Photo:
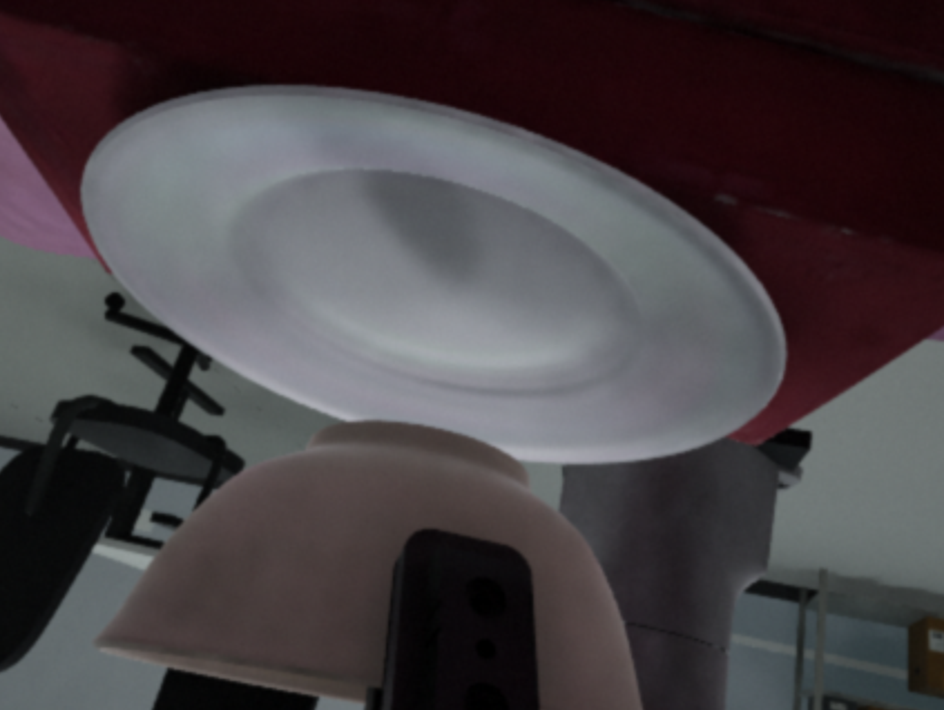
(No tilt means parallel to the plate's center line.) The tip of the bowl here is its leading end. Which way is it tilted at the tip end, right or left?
left

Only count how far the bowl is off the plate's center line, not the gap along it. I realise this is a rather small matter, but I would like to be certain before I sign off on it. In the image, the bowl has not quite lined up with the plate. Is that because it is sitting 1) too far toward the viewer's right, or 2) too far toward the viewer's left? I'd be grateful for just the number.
1

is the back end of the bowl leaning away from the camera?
no

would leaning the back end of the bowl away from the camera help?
yes
